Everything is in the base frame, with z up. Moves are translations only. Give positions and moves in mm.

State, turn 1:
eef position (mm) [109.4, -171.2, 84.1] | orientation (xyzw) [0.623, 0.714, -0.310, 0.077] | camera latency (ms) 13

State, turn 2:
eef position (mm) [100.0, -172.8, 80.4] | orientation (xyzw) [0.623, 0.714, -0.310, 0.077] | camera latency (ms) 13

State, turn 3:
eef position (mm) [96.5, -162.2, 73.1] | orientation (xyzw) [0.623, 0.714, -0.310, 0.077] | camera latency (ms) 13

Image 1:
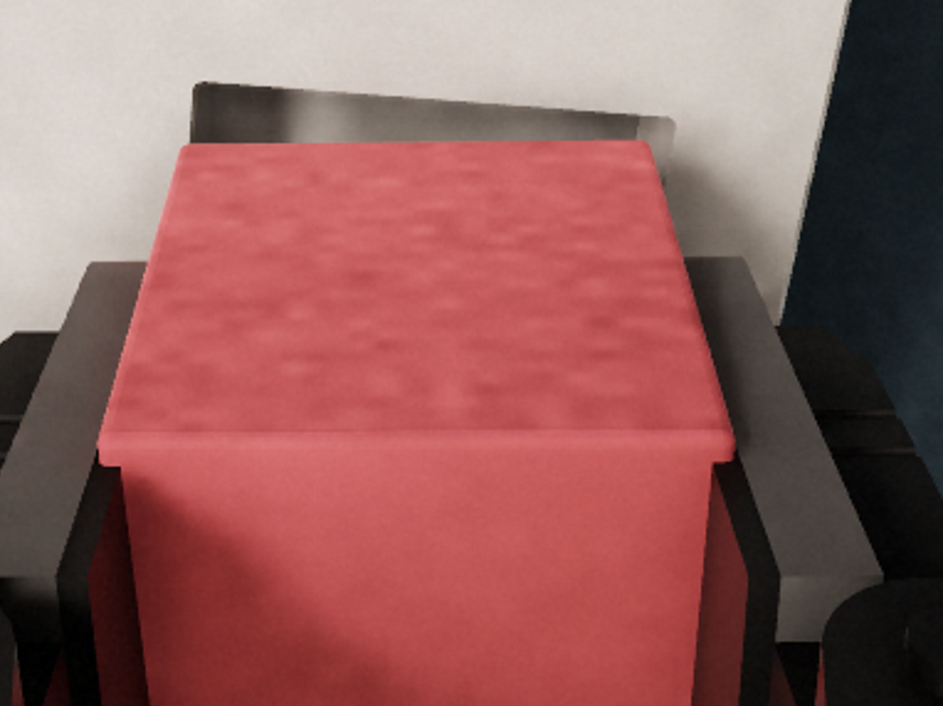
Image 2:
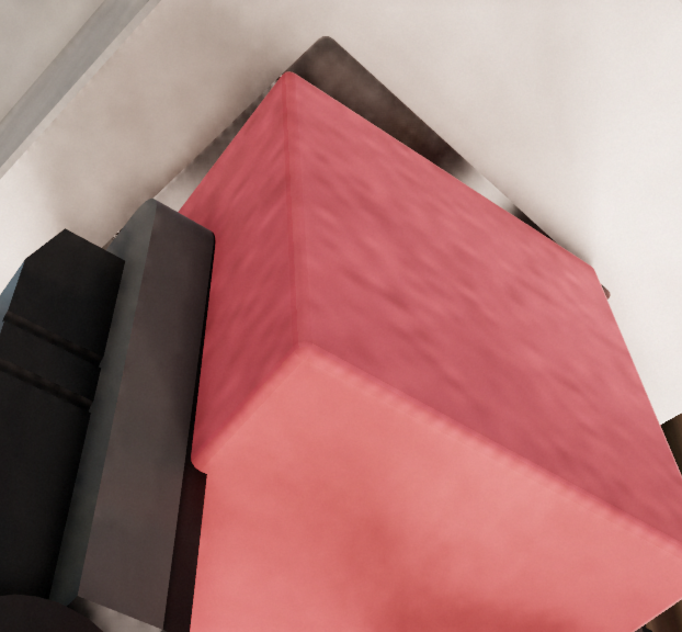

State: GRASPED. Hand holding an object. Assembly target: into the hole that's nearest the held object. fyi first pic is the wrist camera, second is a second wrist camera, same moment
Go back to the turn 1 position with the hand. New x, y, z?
[109.4, -171.2, 84.1]
